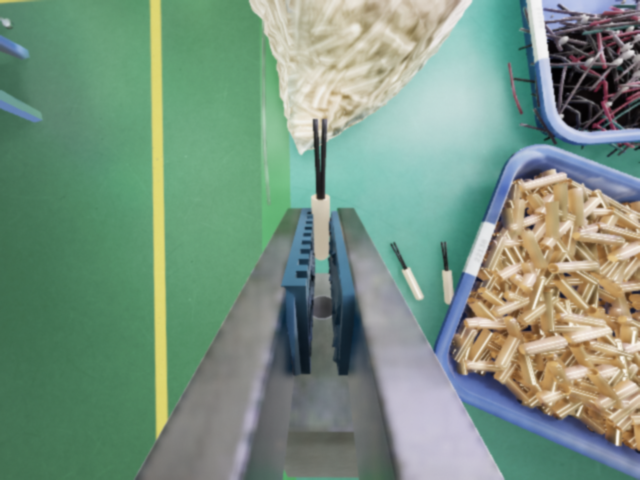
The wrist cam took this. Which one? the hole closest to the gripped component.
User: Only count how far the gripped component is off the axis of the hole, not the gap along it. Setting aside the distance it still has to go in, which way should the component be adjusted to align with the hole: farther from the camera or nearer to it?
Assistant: Nearer
